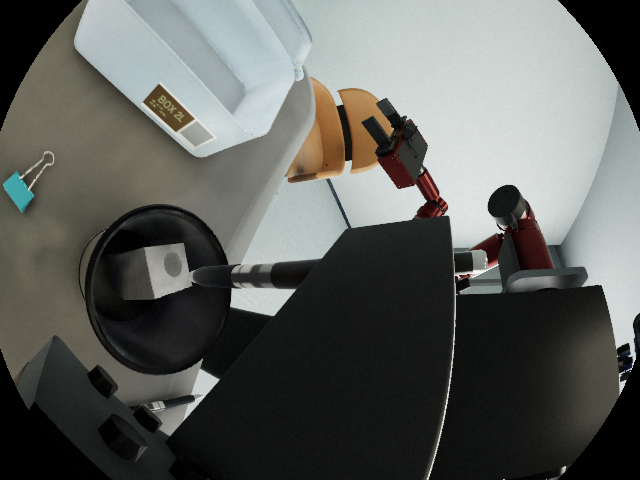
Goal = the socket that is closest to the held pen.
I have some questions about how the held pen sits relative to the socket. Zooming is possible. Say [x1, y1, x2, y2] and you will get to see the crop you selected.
[150, 220, 250, 320]
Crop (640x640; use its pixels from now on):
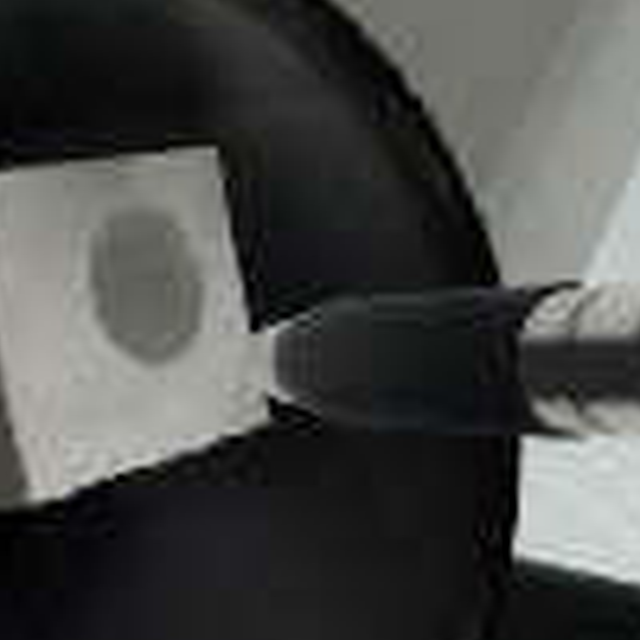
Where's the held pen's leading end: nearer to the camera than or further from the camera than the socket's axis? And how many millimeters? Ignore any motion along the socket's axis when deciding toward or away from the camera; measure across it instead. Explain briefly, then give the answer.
Leading end at [245, 361], socket at [149, 285]
Gap along the axis ≈ 10.3 mm
Pushed straight in, it lands at [176, 369]
Its miss has a component of 13.8 px further from the camera
Scale that way ≈ 7.09 px/mm
Offset = 13.8 / 7.09 = 1.9 mm
Final answer: Further, 1.9 mm
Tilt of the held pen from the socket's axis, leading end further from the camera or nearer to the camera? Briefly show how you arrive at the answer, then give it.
If it were straight, the held pen would be seen about 45° from end-on
It's seen about 26° from end-on
Its back end leans 45 - 26 = 19° nearer to the camera, so its leading end points further from the camera
Final answer: Further
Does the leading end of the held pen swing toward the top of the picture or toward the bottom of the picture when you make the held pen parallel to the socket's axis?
Down
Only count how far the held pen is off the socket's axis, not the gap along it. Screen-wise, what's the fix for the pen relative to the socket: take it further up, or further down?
Take it further up on the screen.
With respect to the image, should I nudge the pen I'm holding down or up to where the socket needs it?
up
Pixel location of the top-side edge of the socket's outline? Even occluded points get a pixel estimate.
[138, 203]
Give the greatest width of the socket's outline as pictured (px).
163 px
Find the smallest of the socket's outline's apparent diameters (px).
113 px
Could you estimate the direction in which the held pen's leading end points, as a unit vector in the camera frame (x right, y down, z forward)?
[-0.85, 0.12, 0.52]
